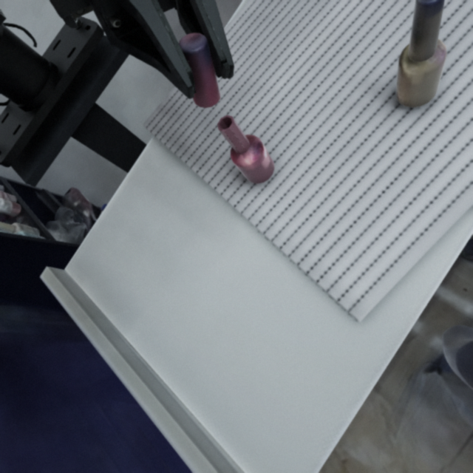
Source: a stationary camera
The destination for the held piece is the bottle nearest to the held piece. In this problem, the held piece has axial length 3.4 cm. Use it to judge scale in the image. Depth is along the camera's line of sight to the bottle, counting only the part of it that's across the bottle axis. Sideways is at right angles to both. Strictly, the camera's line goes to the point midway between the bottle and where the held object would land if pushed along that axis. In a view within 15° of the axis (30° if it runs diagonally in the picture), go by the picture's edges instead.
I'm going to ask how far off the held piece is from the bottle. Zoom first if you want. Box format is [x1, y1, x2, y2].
[130, 20, 300, 190]
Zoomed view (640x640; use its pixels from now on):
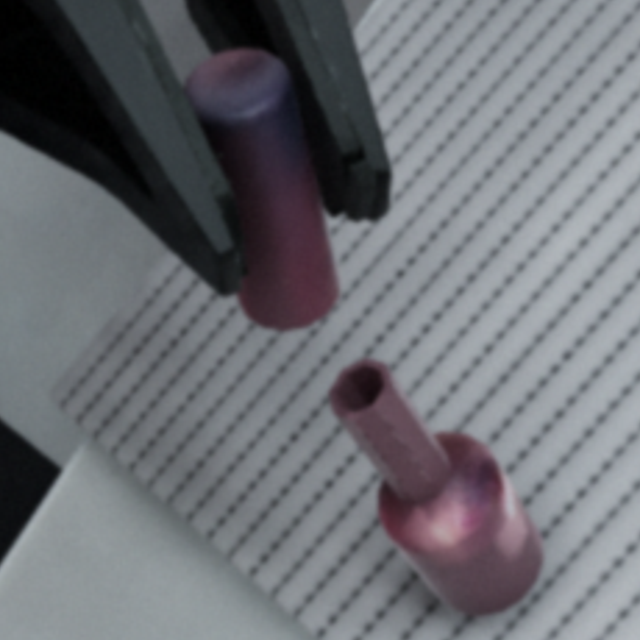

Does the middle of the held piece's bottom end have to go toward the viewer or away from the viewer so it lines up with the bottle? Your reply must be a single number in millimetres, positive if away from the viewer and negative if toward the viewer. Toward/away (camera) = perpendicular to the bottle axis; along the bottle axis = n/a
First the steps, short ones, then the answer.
Leading end at [290, 295], bottle at [360, 388]
Gap along the axis ≈ 27.2 mm
Pushed straight on, it lands at [365, 399]
Its miss has a component of 11.3 px toward the viewer
Scale that way ≈ 4.31 px/mm
Offset = 11.3 / 4.31 = 2.6 mm
Answer: 2.6

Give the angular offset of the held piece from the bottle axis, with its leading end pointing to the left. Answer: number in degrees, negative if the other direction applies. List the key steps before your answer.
Leading end at [290, 295]
30 mm back along its center line: [241, 107]
If it were straight, that would be at [181, 142]
The difference has a component of 69.9 px to the right
At about 7.87 px/mm, that's 69.9 / 7.87 = 8.9 mm
Its top leans asin(8.9 / 30) = 17° that way, so its leading end points to the left
Answer: 17
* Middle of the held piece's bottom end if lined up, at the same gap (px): [285, 284]
